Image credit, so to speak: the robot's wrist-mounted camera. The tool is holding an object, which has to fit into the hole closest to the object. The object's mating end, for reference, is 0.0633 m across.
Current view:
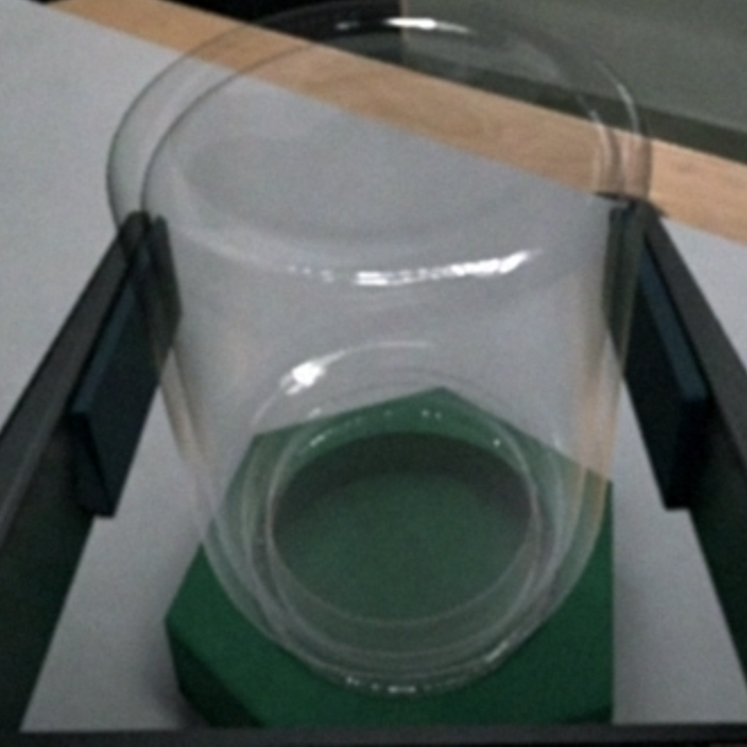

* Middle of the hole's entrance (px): (403, 543)
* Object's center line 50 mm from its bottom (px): (394, 361)
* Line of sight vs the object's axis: 31.7°
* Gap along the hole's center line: 9 mm
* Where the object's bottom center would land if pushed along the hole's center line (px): (405, 564)
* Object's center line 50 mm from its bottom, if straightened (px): (392, 328)

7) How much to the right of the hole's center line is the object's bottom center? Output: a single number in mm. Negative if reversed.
0

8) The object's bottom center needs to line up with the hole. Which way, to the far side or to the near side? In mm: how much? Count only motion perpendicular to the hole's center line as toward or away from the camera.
Far side, 5 mm

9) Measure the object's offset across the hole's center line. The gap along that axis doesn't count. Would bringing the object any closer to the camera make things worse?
Yes

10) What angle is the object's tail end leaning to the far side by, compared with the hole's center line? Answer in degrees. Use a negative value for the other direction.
-9.4

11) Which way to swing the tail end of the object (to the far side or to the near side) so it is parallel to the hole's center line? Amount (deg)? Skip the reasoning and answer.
Far side, 9.4°
